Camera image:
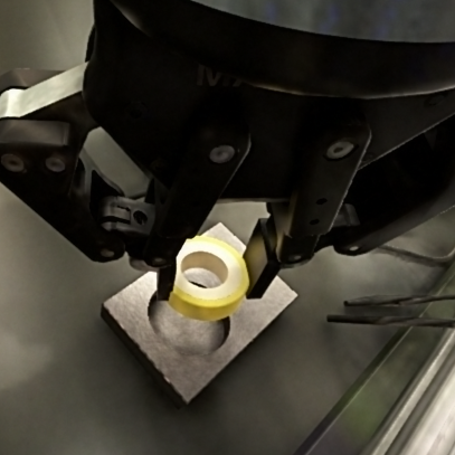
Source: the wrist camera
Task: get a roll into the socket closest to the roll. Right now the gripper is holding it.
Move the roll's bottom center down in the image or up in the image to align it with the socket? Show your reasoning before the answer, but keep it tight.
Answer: Bottom at (200, 285), socket at (189, 315)
Gap along the axis ≈ 15.2 mm
Pushed straight in, it lands at (191, 298)
Its miss has a component of 18.0 px up in the image
Scale that way ≈ 1.71 px/mm
Offset = 18.0 / 1.71 = 10.5 mm
So: down
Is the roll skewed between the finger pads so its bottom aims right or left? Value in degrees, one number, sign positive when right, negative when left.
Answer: -3
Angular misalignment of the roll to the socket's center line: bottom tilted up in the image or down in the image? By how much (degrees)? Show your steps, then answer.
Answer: Bottom at (200, 285)
10 mm back along its center line: (203, 274)
If it were straight, that would be at (206, 276)
The difference has a component of 1.1 px up in the image
At about 1.82 px/mm, that's 1.1 / 1.82 = 0.6 mm
Its rear end leans asin(0.6 / 10) = 3° that way, so its bottom points down in the image
So: 3° down
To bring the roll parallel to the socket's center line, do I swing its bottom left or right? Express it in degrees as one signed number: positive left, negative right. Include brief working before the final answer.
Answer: Bottom at (200, 285)
10 mm back along its center line: (203, 274)
If it were straight, that would be at (206, 276)
The difference has a component of 2.7 px left
At about 2.0 px/mm, that's 2.7 / 2.0 = 1.4 mm
Its rear end leans asin(1.4 / 10) = 8° that way, so its bottom points right
So: 8
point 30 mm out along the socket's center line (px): (207, 290)
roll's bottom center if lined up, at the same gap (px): (197, 304)
